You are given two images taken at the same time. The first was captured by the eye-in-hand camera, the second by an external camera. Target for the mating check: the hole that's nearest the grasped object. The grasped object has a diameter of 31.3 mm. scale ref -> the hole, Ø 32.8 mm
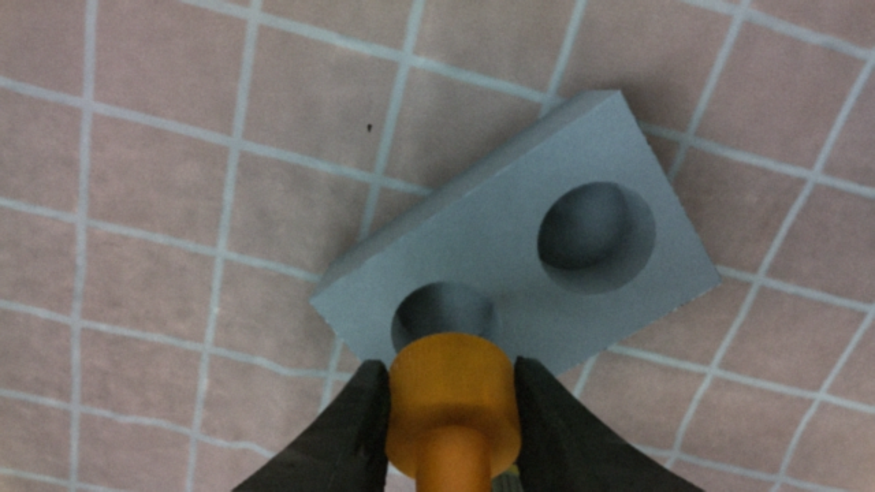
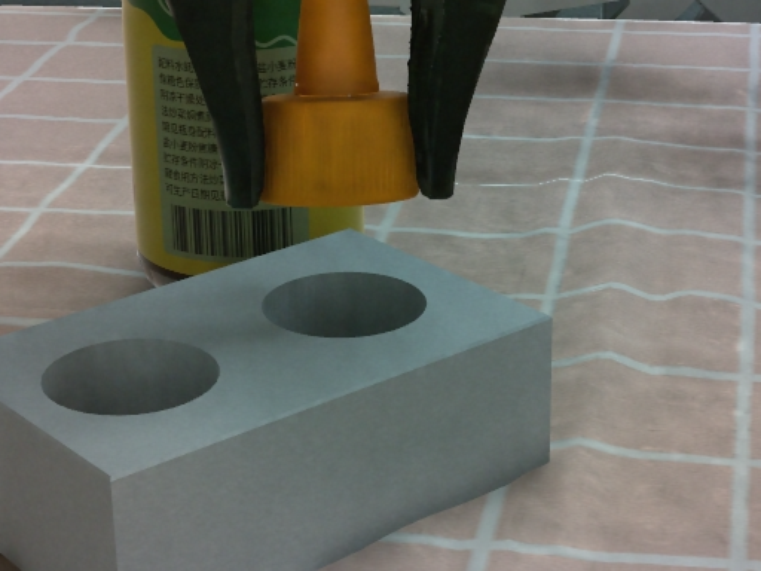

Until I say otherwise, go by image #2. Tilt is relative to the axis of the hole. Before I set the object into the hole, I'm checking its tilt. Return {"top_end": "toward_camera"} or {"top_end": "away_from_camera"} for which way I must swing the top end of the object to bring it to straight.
{"top_end": "toward_camera"}
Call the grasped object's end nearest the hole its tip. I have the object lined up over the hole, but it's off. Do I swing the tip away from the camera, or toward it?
Away from the camera.
